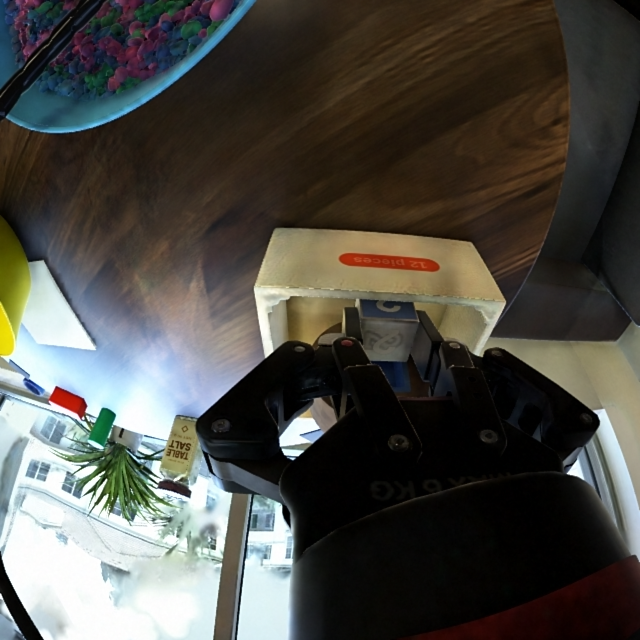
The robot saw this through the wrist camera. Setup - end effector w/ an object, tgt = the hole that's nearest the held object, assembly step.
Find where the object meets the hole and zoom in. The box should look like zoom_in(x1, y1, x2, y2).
zoom_in(290, 240, 450, 400)
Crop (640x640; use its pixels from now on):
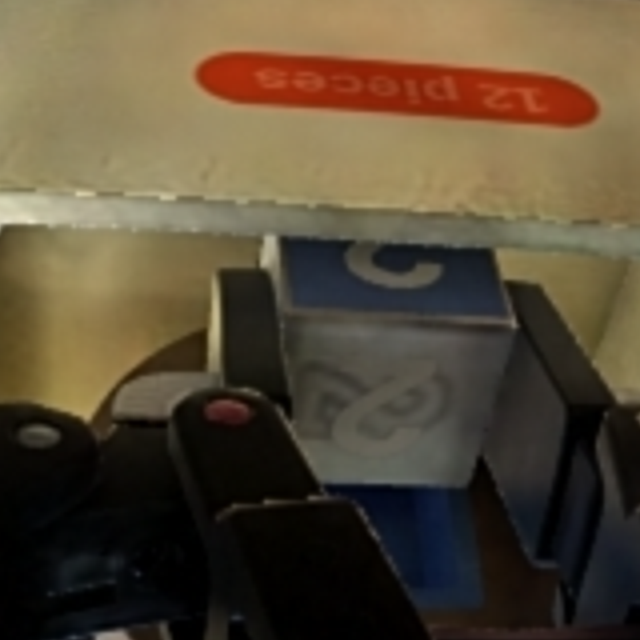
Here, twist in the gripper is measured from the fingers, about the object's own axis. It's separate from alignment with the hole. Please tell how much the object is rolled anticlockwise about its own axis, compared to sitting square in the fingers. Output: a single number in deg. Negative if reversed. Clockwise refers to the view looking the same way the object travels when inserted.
-1
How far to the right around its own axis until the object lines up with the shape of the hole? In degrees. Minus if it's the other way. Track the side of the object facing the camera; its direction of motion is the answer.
0
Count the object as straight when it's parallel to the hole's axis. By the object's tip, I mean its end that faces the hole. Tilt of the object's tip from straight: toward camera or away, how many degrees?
Toward, 5°
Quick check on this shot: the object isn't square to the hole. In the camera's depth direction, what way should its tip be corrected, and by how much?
Away from the camera, 5°
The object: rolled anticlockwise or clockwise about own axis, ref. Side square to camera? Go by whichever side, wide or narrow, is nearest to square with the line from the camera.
anticlockwise
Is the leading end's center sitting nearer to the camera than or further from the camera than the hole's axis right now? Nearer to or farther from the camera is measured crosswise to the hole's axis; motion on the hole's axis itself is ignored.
further
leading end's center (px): (355, 412)
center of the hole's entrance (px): (335, 492)
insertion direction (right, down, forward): [-0.01, 0.71, 0.70]
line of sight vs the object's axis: 47°
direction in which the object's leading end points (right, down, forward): [-0.03, 0.77, 0.64]
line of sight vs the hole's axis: 39°
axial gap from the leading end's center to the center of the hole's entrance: 0.0027 m
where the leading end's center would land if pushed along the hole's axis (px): (352, 424)
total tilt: 5°
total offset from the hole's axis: 0.0131 m
